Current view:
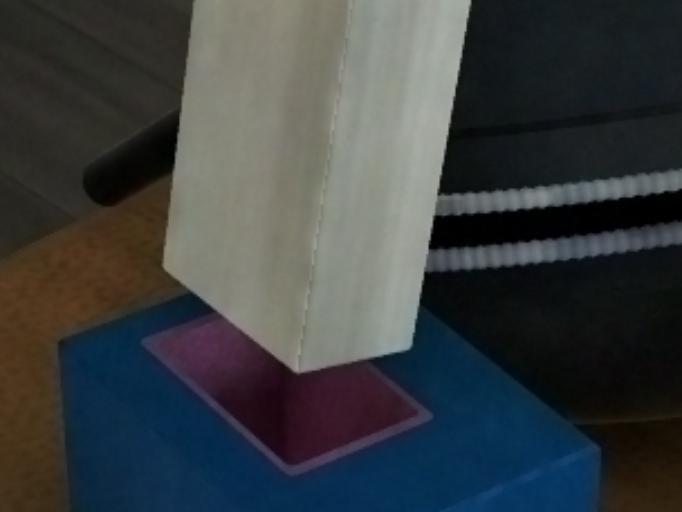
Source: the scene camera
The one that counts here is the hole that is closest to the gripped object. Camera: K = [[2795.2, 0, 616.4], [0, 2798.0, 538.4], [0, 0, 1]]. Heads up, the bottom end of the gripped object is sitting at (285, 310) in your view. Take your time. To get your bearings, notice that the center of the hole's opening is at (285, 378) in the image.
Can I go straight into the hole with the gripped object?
No. Swing the gripped object's tail end 8 degrees left and 7 degrees toward the camera, pivoting on its bottom. Then push it straight in.
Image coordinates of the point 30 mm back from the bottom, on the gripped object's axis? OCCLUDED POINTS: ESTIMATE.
(324, 36)
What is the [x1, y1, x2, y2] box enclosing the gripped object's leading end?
[159, 248, 413, 376]
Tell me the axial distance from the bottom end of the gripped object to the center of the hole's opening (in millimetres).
9 mm
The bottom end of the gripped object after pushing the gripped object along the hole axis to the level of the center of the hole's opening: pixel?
(286, 378)
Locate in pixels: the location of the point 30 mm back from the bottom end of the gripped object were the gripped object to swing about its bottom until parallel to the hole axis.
(281, 50)
